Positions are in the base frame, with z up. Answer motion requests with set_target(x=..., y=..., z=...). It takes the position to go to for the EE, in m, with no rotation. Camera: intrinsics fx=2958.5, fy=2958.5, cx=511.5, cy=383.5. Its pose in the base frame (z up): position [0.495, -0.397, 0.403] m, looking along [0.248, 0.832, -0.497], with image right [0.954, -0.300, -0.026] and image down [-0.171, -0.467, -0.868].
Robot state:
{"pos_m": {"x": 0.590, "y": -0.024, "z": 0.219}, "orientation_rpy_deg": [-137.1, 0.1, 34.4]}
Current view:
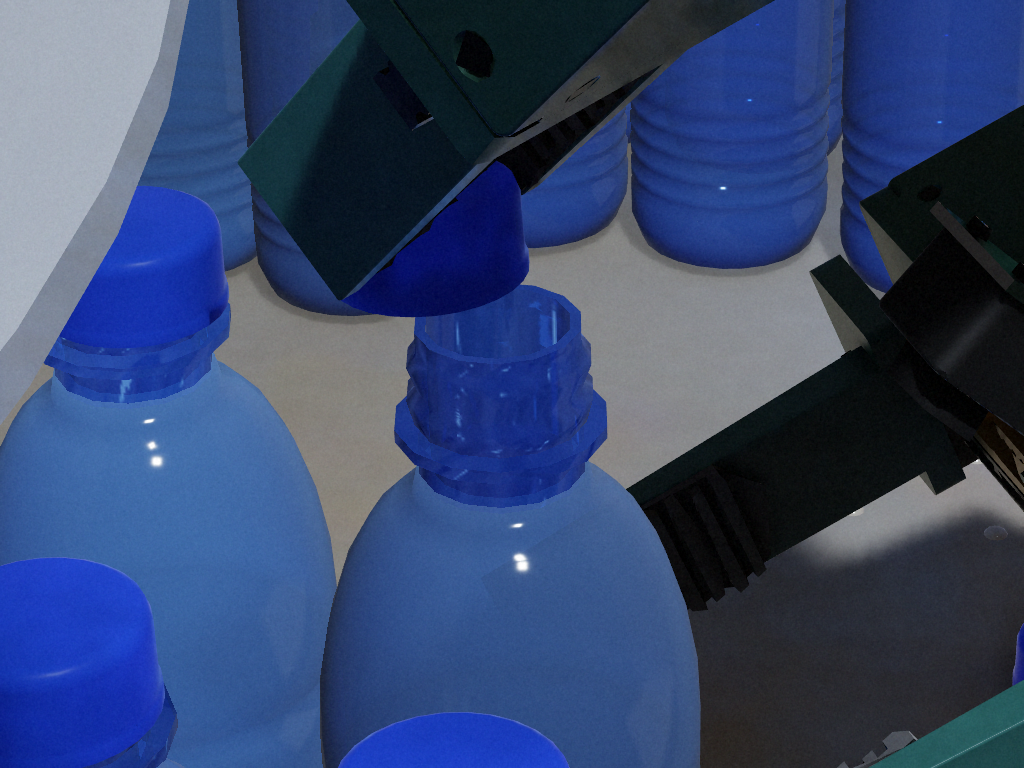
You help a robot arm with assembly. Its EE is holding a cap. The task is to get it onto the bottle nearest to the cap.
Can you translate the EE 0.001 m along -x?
set_target(x=0.589, y=-0.024, z=0.219)
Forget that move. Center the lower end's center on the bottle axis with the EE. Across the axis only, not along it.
set_target(x=0.596, y=-0.037, z=0.219)
